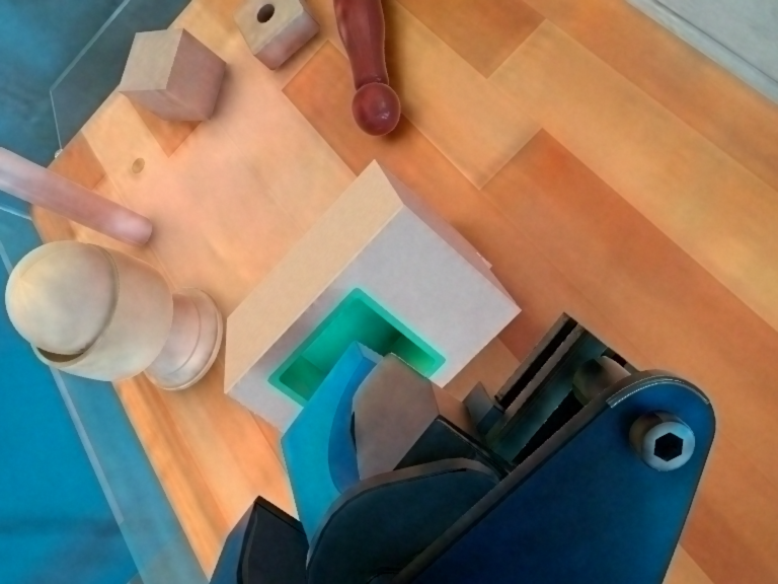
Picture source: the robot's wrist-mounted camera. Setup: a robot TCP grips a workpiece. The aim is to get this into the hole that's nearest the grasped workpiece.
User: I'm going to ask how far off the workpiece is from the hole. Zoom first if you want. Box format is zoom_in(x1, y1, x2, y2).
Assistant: zoom_in(140, 170, 480, 510)
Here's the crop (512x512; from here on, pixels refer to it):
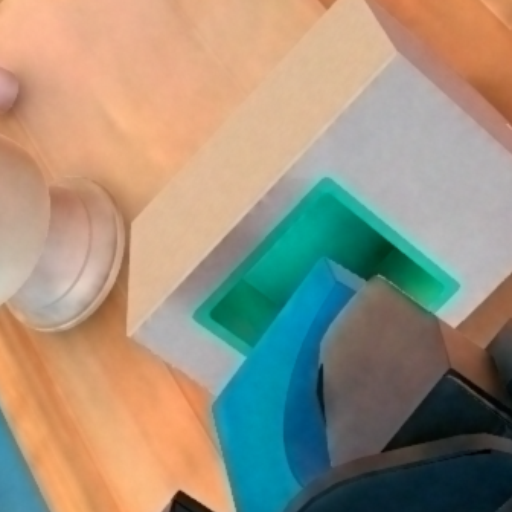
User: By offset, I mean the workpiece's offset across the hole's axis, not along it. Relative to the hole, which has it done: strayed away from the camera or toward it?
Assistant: toward
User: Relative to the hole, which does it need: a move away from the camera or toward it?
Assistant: away
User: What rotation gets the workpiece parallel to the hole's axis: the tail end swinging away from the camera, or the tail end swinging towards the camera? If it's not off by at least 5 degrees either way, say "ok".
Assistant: ok
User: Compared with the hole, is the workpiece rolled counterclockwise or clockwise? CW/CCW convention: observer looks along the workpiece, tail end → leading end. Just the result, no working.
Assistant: Counterclockwise
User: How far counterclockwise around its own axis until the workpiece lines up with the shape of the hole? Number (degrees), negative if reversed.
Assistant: -6
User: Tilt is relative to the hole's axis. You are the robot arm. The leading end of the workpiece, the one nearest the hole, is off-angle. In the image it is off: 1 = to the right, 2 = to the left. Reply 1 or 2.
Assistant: 2
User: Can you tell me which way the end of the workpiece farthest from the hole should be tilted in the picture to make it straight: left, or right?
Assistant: Left
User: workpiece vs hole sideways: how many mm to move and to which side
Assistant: 1.4 mm, right
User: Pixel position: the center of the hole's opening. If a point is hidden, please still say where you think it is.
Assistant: [328, 301]
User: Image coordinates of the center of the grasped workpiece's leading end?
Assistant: [338, 371]
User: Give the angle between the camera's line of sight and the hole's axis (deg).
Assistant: 30
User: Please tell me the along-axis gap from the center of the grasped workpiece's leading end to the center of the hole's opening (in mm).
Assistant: 25.4
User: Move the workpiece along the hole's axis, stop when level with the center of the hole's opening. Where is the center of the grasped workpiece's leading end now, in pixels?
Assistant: [317, 292]
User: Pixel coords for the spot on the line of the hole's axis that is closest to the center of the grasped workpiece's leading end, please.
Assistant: [350, 380]
